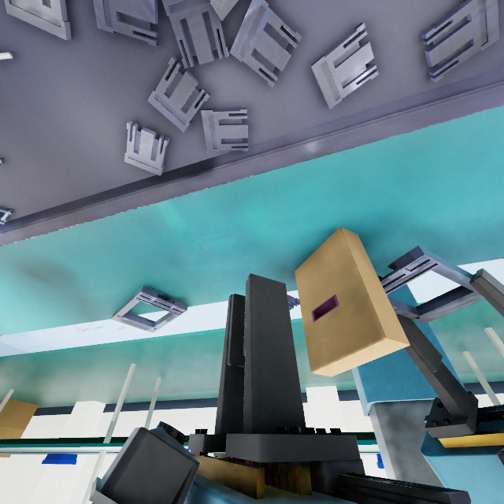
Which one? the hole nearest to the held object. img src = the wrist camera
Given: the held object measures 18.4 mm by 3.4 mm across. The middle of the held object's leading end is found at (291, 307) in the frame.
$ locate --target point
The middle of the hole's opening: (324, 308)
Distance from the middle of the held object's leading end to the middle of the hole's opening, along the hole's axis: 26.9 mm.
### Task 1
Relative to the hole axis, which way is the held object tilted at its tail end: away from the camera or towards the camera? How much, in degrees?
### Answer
3.3° away
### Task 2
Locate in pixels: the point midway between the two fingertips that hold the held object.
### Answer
(256, 291)
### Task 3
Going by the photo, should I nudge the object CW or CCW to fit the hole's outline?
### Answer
Nudge it 6.7° CCW.
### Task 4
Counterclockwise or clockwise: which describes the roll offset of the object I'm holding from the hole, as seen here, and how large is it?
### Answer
Clockwise, 6.7°.
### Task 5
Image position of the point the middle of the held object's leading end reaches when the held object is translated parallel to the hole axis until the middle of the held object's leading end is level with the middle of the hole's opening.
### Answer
(324, 316)
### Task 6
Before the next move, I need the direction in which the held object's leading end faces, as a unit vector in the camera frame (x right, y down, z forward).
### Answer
[0.87, 0.42, 0.25]
